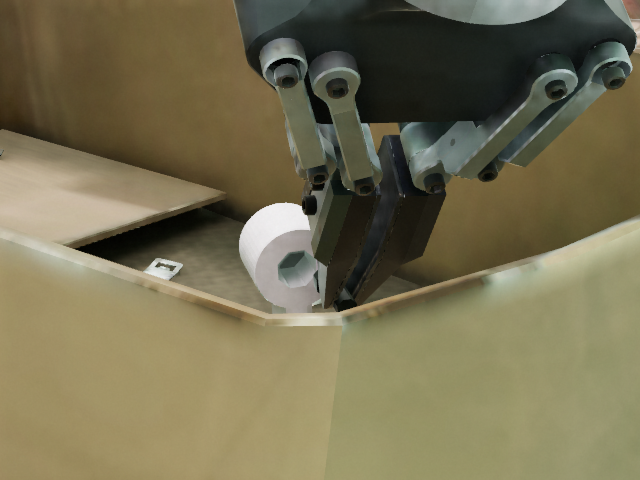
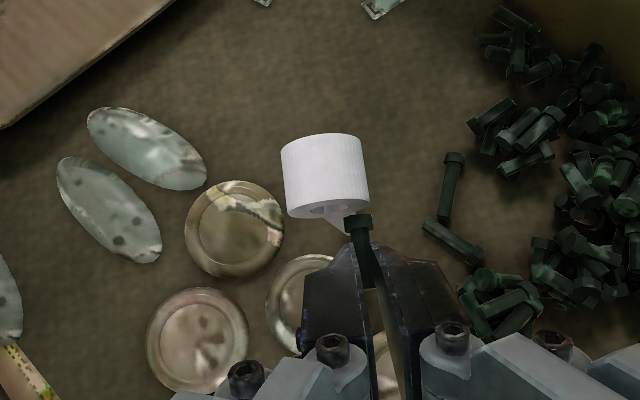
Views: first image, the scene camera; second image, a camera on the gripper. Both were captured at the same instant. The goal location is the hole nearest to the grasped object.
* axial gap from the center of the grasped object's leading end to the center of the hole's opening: 3.3 mm
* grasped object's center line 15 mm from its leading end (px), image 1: (341, 299)
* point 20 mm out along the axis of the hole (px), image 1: (315, 299)
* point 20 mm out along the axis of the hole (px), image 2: (337, 275)
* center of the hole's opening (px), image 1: (297, 269)
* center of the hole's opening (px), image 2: (328, 209)

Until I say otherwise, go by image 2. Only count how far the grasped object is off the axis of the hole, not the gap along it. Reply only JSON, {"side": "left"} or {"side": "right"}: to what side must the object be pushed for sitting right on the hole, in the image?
{"side": "left"}

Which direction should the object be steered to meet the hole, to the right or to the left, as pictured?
It should be steered to the left.

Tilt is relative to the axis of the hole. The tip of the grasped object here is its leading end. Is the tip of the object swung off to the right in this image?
Yes.

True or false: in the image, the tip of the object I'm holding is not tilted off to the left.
True
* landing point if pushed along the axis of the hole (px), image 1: (324, 273)
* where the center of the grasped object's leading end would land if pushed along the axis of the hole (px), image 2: (356, 206)
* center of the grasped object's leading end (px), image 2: (357, 217)
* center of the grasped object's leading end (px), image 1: (328, 278)

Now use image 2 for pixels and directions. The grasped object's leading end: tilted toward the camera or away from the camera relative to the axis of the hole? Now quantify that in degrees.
away, 1.9°

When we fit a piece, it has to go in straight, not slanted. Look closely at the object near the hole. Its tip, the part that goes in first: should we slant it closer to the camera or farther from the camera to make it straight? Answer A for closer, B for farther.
A
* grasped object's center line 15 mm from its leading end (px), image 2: (363, 266)

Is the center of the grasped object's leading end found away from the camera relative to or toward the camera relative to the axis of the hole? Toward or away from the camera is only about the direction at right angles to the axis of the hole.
away

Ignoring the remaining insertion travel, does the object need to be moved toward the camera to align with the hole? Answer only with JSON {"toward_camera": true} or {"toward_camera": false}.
{"toward_camera": true}

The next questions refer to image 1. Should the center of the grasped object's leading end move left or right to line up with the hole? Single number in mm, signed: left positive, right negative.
8.2

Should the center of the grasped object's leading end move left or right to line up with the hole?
left
